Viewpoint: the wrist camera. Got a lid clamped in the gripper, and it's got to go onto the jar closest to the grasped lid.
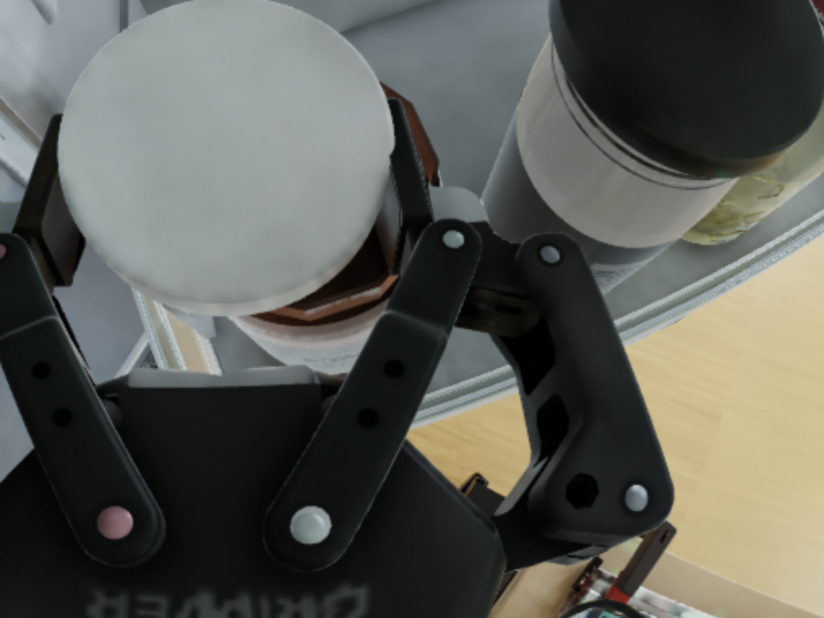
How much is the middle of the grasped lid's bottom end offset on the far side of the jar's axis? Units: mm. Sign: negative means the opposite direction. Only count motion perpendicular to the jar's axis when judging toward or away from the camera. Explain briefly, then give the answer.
Bottom at (227, 159), jar at (301, 174)
Gap along the axis ≈ 9.0 mm
Pushed straight on, it lands at (235, 175)
Its miss has a component of 22.7 px away from the camera
Scale that way ≈ 3.68 px/mm
Offset = 22.7 / 3.68 = 6.2 mm
Answer: 6.2
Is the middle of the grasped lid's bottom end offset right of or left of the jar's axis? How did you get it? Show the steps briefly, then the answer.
Bottom at (227, 159), jar at (301, 174)
Gap along the axis ≈ 9.0 mm
Pushed straight on, it lands at (235, 175)
Its miss has a component of 62.7 px left
Scale that way ≈ 4.09 px/mm
Offset = 62.7 / 4.09 = 15.3 mm
Answer: left
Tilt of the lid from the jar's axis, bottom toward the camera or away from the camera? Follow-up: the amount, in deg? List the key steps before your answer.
Bottom at (227, 159)
10 mm back along its center line: (225, 141)
If it were straight, that would be at (217, 140)
The difference has a component of 3.1 px toward the camera
At about 3.93 px/mm, that's 3.1 / 3.93 = 0.8 mm
Its top leans asin(0.8 / 10) = 5° that way, so its bottom points away from the camera
Answer: away, 5 degrees
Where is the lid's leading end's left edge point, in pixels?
(77, 205)
